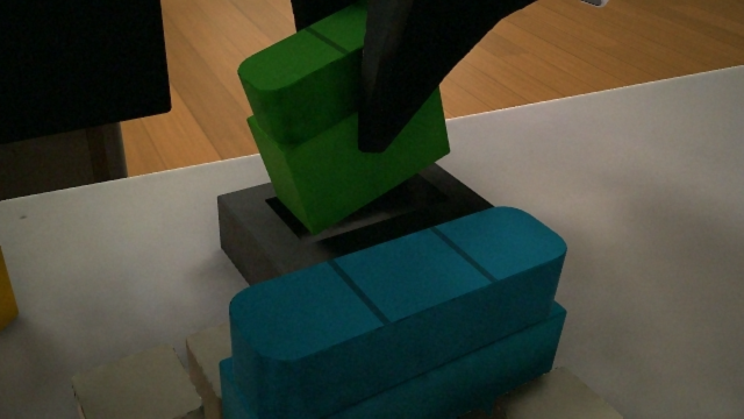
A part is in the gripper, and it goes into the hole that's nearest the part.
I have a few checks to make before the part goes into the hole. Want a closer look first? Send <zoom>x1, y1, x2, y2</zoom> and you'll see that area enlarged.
<zoom>190, 20, 560, 390</zoom>
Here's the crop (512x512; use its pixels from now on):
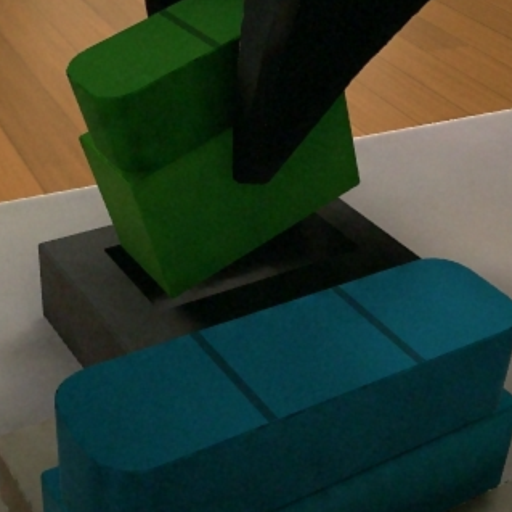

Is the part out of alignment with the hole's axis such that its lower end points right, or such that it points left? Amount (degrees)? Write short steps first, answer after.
Lower end at (240, 214)
50 mm back along its center line: (196, 57)
If it were straight, that would be at (251, 38)
The difference has a component of 53.2 px left
At about 4.12 px/mm, that's 53.2 / 4.12 = 12.9 mm
Its back end leans asin(12.9 / 50) = 15° that way, so its lower end points right
=> Right, 15°

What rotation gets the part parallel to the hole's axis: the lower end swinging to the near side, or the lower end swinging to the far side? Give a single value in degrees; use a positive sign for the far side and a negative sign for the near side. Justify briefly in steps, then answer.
If it were straight, the part would be seen about 60° from end-on
It's seen about 51° from end-on
Its back end leans 60 - 51 = 9° to the near side, so its lower end points to the far side
=> -9

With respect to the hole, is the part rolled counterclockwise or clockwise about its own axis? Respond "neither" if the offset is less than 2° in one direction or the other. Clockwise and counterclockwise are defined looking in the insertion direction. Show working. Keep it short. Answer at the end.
Across its lower end, its midline runs from (146, 271) to (329, 161)
Matched to the hole, that would run from (145, 271) to (330, 162)
So it's rolled about 1° counterclockwise
=> neither
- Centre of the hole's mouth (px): (234, 248)
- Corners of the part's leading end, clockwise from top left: (120, 246), (299, 141), (362, 183), (173, 300)
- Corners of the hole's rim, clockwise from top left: (102, 249), (295, 196), (361, 248), (159, 311)
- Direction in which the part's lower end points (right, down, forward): [0.21, 0.72, 0.66]
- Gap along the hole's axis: 12.3 mm
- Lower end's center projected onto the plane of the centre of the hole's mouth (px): (238, 252)
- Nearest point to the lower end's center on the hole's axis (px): (236, 210)
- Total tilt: 18°
